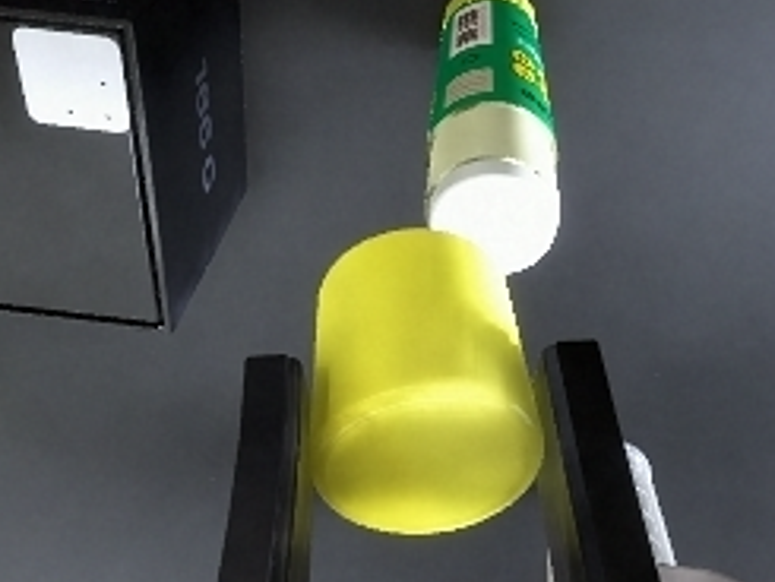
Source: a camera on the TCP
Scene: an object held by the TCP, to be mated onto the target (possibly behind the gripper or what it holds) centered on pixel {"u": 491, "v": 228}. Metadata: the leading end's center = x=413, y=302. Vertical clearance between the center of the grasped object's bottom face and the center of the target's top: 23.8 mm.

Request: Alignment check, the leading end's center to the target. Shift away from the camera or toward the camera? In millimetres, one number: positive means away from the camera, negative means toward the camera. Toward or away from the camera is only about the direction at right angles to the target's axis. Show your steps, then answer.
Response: Leading end at x=413, y=302, target at x=491, y=228
Gap along the axis ≈ 23.8 mm
Pushed straight on, it lands at x=424, y=214
Its miss has a component of 9.5 px toward the camera
Scale that way ≈ 4.13 px/mm
Offset = 9.5 / 4.13 = 2.3 mm
So: 2.3

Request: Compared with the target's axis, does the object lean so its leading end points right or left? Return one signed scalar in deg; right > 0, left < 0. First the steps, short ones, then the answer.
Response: Leading end at x=413, y=302
20 mm back along its center line: x=422, y=407
If it were straight, that would be at x=400, y=406
The difference has a component of 22.5 px right
At about 7.23 px/mm, that's 22.5 / 7.23 = 3.1 mm
Its back end leans asin(3.1 / 20) = 9° that way, so its leading end points left
So: -9

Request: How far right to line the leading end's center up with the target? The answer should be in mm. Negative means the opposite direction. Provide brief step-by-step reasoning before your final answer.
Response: Leading end at x=413, y=302, target at x=491, y=228
Gap along the axis ≈ 23.8 mm
Pushed straight on, it lands at x=424, y=214
Its miss has a component of 68.0 px left
Scale that way ≈ 5.16 px/mm
Offset = 68.0 / 5.16 = 13.2 mm
So: 13.2

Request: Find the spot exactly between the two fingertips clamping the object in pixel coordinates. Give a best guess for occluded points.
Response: x=421, y=378

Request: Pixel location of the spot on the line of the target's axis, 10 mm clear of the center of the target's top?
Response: x=492, y=262

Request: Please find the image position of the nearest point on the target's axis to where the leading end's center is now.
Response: x=493, y=318

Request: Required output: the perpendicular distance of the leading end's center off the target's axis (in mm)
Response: 13.4
